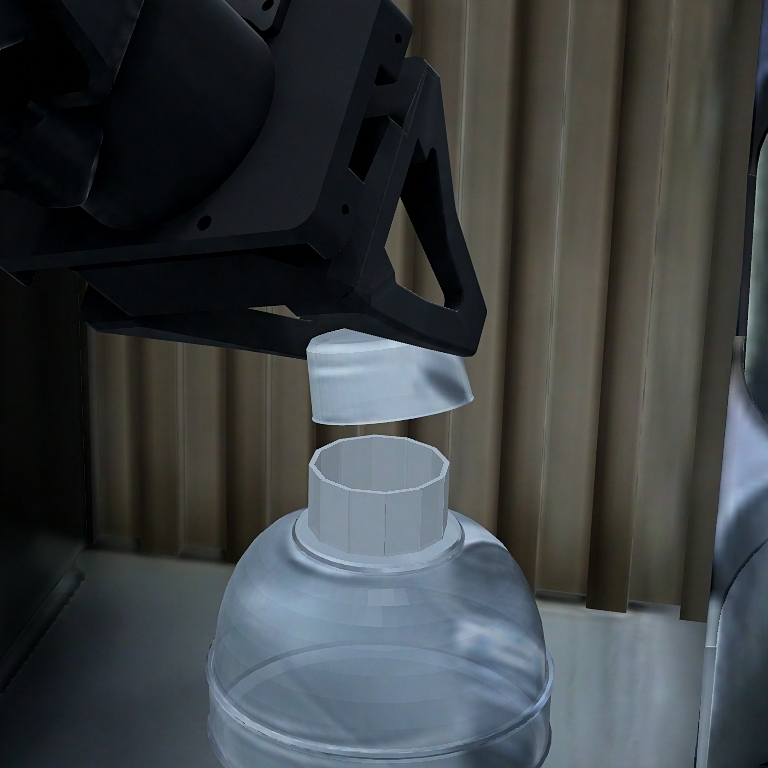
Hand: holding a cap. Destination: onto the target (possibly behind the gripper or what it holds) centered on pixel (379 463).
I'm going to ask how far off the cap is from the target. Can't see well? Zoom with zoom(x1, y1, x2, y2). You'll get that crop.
zoom(260, 320, 520, 580)
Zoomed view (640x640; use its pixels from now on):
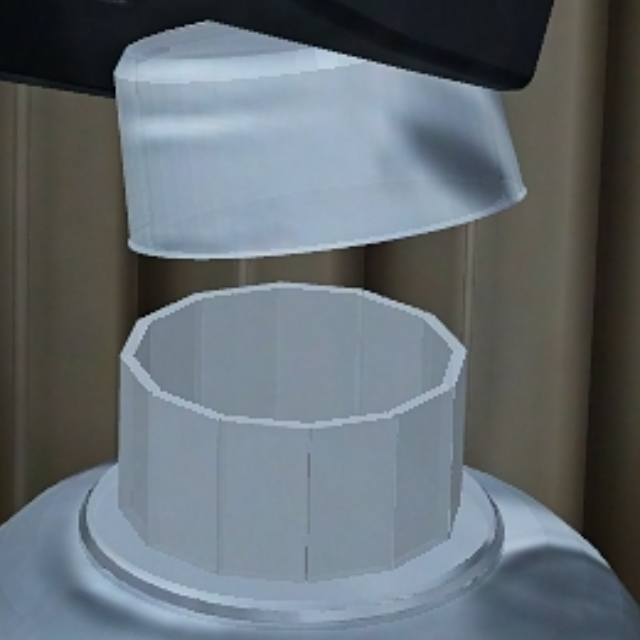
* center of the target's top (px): [293, 352]
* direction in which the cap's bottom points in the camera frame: [0.13, 0.98, 0.15]
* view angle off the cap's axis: 80.7°
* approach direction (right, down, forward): [-0.02, 0.92, 0.38]
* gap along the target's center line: 10 mm
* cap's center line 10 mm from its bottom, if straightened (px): [329, 129]
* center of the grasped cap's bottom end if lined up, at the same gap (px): [295, 263]
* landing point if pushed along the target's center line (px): [325, 303]
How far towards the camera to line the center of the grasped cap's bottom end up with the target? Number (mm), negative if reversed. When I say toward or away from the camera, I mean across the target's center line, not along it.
13
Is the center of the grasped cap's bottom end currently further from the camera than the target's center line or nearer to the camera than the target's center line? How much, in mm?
13 mm further
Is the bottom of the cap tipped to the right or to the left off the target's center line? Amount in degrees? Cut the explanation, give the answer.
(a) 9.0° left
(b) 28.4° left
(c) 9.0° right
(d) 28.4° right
c
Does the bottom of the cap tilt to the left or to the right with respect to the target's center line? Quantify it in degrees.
9.0° right
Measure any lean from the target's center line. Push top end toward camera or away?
toward
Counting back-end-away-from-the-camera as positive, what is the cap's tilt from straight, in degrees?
13.9 degrees
